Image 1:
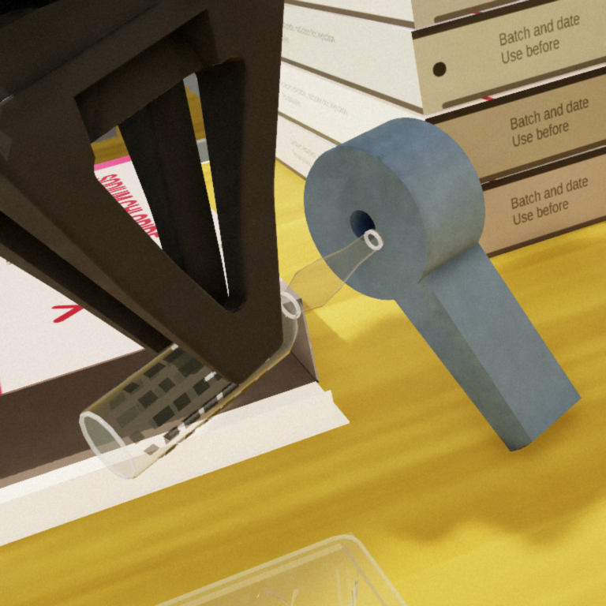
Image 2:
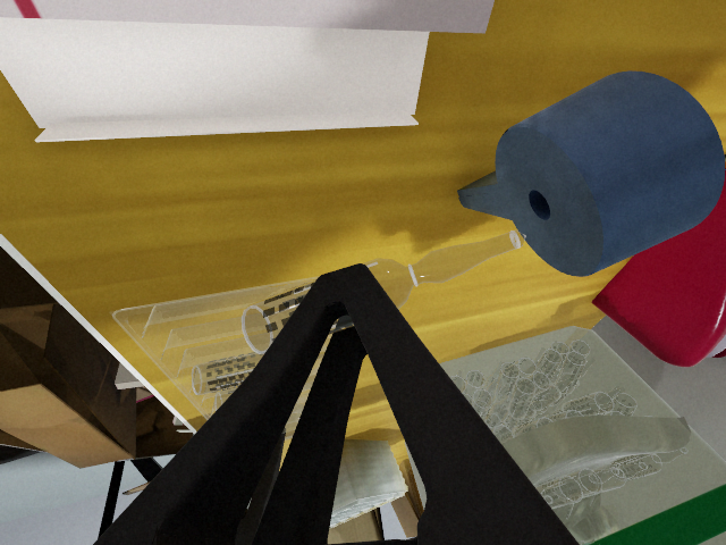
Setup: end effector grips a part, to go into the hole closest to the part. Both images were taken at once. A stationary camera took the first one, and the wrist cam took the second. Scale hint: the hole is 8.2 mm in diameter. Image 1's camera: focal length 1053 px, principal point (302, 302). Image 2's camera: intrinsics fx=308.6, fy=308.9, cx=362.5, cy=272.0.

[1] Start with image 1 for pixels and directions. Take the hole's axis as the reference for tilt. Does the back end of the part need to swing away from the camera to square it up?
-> No

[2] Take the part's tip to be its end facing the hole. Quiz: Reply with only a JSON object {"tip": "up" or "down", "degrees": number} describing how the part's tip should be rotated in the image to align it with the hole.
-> {"tip": "down", "degrees": 6}

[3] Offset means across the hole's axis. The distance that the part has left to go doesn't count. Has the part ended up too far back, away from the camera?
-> No

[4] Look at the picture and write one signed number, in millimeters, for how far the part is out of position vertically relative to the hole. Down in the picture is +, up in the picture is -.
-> +3.8 mm

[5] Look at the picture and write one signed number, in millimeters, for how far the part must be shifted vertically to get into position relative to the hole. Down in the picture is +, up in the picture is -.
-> -3.8 mm
